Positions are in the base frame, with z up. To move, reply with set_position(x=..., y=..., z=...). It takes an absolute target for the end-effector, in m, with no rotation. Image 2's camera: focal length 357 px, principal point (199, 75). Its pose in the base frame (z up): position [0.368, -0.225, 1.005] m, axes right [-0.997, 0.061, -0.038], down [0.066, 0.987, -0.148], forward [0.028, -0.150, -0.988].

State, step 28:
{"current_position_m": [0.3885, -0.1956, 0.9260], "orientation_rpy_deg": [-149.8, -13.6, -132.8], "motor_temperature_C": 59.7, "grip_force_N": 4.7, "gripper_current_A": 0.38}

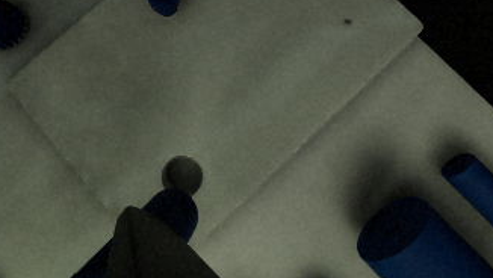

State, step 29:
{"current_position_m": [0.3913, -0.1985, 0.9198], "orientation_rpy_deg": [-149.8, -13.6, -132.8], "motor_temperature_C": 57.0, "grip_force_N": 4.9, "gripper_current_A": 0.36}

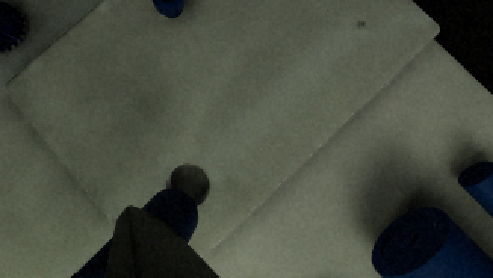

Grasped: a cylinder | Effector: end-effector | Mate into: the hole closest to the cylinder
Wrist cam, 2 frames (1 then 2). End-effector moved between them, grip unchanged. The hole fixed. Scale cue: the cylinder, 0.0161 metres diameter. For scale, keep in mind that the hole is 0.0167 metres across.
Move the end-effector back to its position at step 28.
set_position(x=0.3885, y=-0.1956, z=0.9260)
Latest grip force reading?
4.9 N
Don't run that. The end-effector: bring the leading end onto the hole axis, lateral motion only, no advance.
set_position(x=0.3885, y=-0.2025, z=0.9198)
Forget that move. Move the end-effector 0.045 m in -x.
set_position(x=0.3463, y=-0.1985, z=0.9198)
